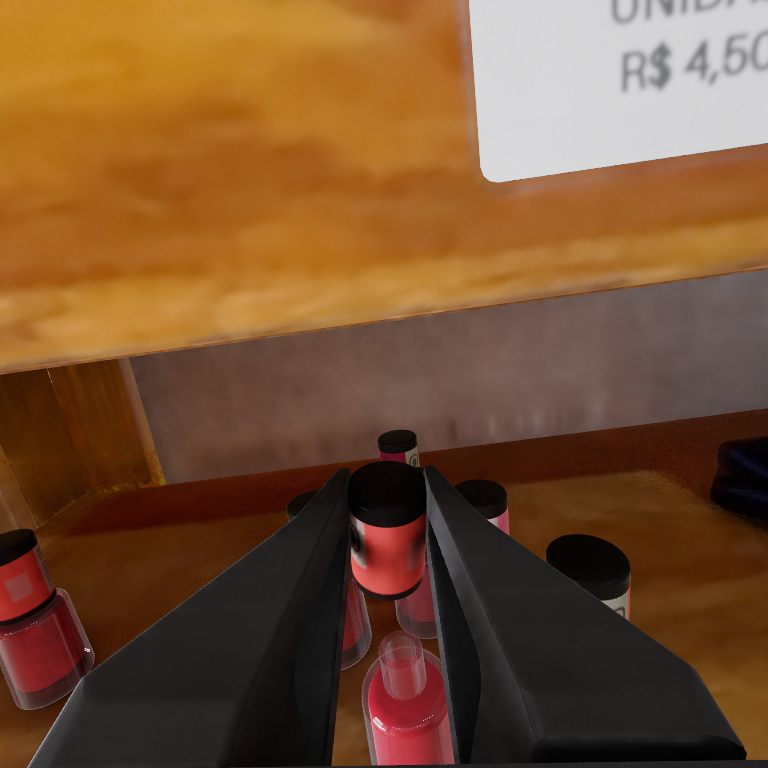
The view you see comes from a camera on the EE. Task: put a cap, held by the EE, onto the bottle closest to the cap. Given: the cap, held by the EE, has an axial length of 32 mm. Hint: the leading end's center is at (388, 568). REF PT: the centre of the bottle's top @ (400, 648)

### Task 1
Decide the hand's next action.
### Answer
Swing the cap's upper end 6° left and 10° farther from the camera, pivoting on its leading end. Shift the cap 7.6 mm closer to the camera. Then push it straight on.
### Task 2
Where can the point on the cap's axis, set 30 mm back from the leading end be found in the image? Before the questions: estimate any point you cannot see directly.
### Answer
(387, 487)
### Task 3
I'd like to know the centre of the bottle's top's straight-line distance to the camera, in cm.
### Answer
14.2 cm
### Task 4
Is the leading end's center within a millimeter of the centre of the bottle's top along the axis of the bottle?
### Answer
no
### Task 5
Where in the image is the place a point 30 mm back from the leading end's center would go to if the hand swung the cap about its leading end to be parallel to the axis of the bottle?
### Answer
(374, 478)
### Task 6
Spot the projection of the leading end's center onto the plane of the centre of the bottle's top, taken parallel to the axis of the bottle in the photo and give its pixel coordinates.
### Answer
(397, 627)
